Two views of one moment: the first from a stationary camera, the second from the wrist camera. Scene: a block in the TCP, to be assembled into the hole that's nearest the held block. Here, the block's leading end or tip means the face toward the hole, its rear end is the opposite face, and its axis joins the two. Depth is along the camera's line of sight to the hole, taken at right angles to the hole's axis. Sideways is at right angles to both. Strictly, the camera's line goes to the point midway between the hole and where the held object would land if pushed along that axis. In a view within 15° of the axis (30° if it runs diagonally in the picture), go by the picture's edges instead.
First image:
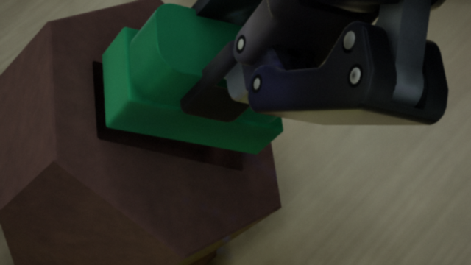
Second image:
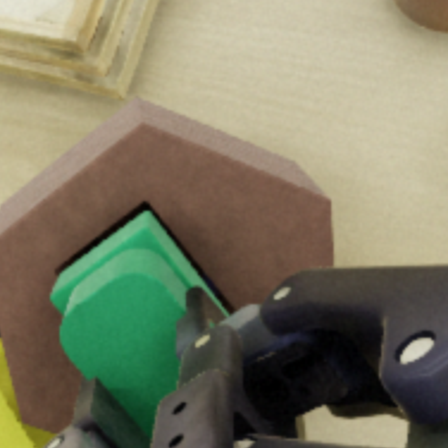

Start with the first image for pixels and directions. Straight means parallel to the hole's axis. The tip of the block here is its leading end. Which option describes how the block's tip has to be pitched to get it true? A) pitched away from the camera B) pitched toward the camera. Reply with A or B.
B
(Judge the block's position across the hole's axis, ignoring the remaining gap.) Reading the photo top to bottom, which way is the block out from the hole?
Toward the top
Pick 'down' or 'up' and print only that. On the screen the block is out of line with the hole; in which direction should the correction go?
down
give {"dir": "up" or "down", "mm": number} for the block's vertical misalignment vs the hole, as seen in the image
{"dir": "up", "mm": 0.6}
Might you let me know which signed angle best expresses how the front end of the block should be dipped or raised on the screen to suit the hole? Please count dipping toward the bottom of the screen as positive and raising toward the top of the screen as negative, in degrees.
-4°
